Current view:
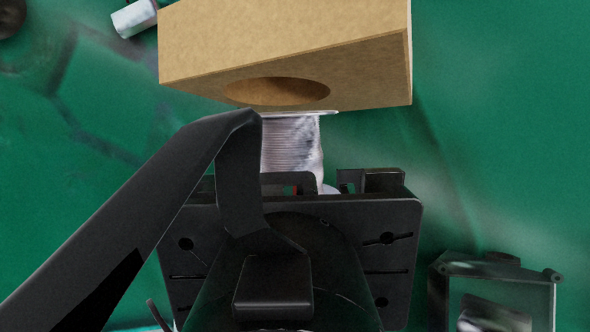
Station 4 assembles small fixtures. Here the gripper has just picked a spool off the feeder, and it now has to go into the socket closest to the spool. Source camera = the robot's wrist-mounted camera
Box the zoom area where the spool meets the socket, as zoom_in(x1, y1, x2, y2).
zoom_in(180, 0, 400, 220)
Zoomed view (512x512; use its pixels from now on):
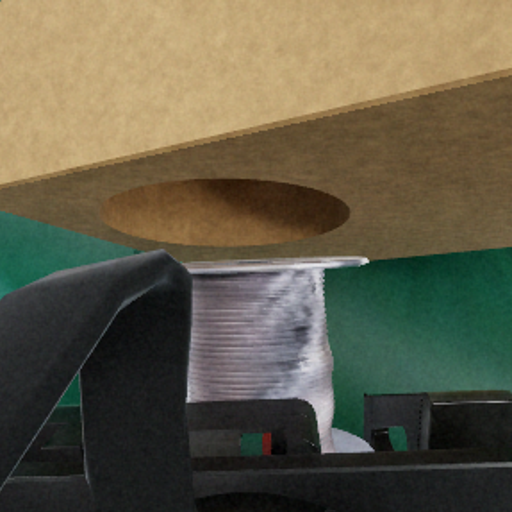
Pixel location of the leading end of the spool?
(245, 261)
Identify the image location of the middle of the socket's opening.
(225, 219)
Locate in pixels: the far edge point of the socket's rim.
(227, 246)
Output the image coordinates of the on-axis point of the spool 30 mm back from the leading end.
(250, 367)
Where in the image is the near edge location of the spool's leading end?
(249, 264)
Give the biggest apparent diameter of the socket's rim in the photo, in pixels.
252 px
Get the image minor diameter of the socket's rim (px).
68 px
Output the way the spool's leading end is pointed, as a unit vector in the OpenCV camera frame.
[-0.03, -0.97, -0.24]
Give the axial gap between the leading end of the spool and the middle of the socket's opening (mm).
11.1 mm
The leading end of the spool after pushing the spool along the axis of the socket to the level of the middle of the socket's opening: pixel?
(245, 220)
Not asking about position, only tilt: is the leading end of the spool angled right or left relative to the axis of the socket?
Left
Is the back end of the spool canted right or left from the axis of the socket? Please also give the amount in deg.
Right, 2°
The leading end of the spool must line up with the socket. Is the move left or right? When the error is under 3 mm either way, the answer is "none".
Left
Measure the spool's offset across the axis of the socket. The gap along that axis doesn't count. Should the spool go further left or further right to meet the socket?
left
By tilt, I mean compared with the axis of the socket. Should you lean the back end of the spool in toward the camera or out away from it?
toward
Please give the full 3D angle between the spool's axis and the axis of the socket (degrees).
12°
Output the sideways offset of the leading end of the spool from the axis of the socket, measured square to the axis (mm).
5.5 mm
